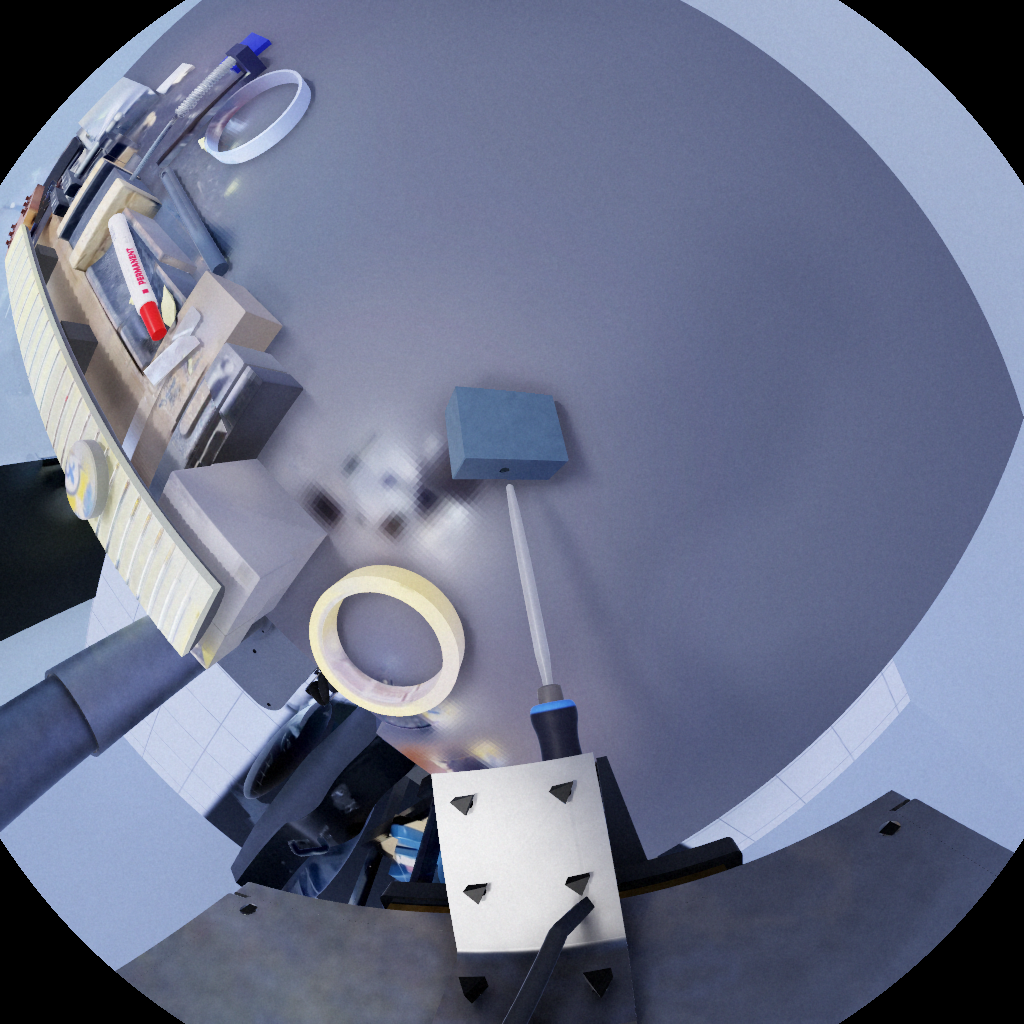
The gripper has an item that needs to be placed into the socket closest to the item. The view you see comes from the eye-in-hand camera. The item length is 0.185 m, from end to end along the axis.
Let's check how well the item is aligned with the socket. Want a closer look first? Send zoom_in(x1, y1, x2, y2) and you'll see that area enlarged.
zoom_in(470, 420, 590, 540)
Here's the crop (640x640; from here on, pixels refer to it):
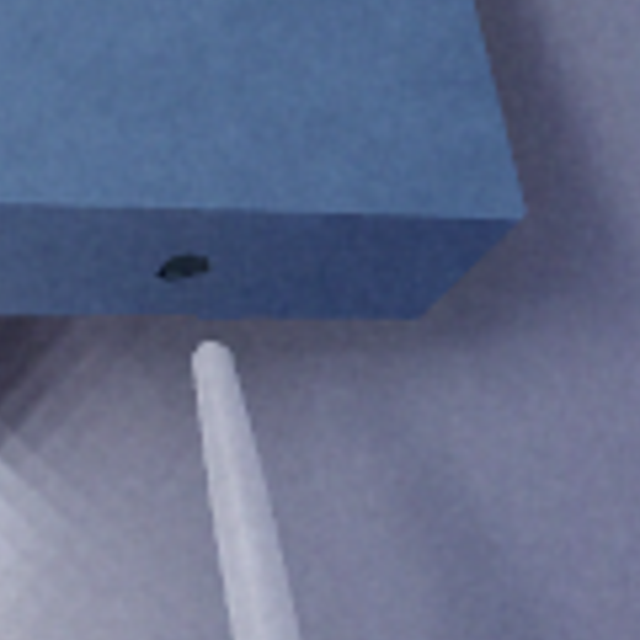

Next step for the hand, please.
Swing the item's back end 10 degrees further from the camera, pivoting on its leading end. Shift the item 0.6 mm further from the camera. Then push it straight in.
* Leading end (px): (208, 352)
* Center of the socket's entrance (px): (188, 267)
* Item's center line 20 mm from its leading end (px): (247, 548)
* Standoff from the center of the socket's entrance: 8.8 mm
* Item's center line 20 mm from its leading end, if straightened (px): (246, 564)
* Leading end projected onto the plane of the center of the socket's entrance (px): (193, 263)
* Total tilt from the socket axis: 10 degrees
